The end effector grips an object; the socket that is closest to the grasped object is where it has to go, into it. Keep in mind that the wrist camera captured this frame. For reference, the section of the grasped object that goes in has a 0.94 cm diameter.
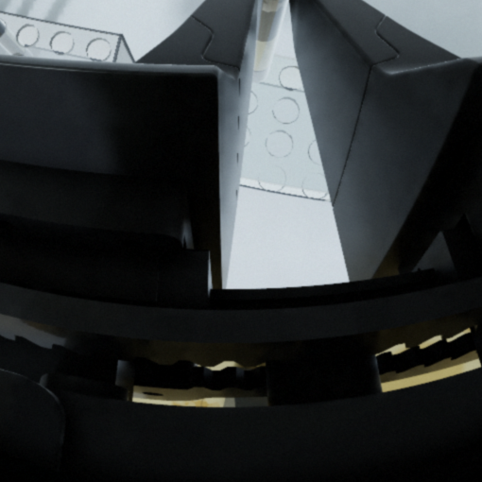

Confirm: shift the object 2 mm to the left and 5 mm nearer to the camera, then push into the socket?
Yes. It's already straight, so go ahead.
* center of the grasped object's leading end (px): [256, 71]
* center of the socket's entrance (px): [244, 101]
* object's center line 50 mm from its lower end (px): [266, 16]
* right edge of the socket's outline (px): [257, 104]
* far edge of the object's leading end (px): [258, 59]
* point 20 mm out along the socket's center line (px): [246, 89]
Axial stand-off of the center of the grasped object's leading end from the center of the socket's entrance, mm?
Unclear from nearly end-on: about 16 to 37 mm. A look from the side would help.
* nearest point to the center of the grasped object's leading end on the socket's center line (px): [248, 81]
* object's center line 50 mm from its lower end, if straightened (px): [268, 16]
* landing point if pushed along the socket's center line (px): [251, 92]
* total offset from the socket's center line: 5 mm
